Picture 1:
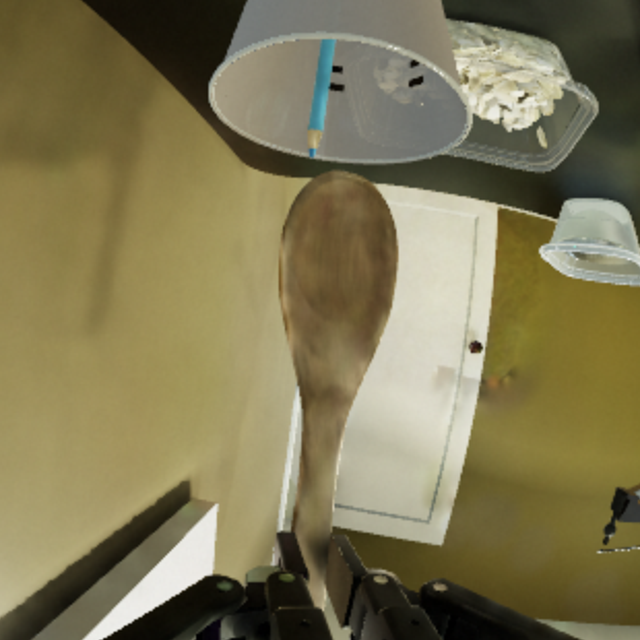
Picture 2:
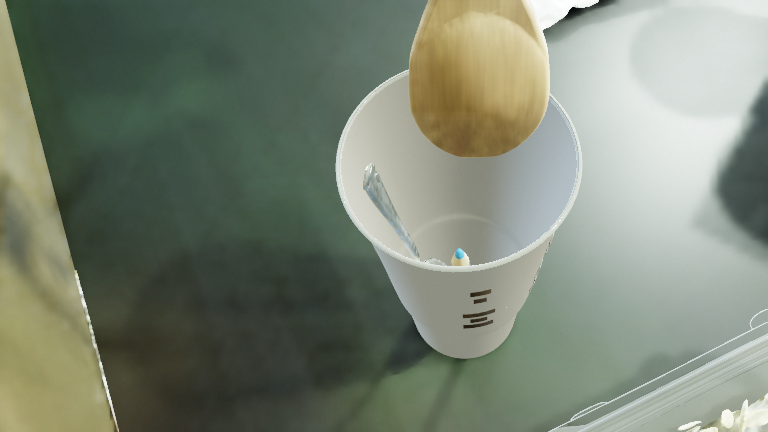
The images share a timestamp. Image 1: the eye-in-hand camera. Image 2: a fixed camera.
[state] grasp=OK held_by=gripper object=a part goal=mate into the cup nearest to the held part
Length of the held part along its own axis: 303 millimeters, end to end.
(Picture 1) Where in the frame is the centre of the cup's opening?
(339, 114)
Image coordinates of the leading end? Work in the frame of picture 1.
(347, 174)
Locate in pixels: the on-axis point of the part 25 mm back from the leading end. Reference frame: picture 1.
(344, 229)
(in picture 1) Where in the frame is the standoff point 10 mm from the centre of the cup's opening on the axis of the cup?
(337, 135)
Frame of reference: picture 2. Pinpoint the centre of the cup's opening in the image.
(456, 157)
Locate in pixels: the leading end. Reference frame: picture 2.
(478, 153)
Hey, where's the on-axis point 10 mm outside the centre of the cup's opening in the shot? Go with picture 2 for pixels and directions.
(456, 144)
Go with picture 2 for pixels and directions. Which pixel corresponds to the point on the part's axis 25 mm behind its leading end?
(478, 107)
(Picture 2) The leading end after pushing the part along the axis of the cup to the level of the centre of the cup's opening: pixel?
(478, 181)
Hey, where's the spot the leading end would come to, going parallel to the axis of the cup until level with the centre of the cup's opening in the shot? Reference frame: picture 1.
(350, 130)
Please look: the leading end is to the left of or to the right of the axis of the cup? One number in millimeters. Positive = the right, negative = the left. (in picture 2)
8.3
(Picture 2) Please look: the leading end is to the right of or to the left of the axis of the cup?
Right
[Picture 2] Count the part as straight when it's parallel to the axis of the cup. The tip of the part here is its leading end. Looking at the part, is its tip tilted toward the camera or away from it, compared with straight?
toward
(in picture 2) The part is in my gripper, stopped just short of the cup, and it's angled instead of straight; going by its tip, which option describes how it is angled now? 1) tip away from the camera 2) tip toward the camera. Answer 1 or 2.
2
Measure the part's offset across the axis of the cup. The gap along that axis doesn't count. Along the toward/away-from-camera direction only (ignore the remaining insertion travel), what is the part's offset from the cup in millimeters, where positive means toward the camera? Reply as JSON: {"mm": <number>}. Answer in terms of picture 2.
{"mm": 11.1}
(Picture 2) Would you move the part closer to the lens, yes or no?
No
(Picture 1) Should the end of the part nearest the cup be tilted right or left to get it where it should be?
right
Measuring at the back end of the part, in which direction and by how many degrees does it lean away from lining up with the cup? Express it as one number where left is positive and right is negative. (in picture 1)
-2°
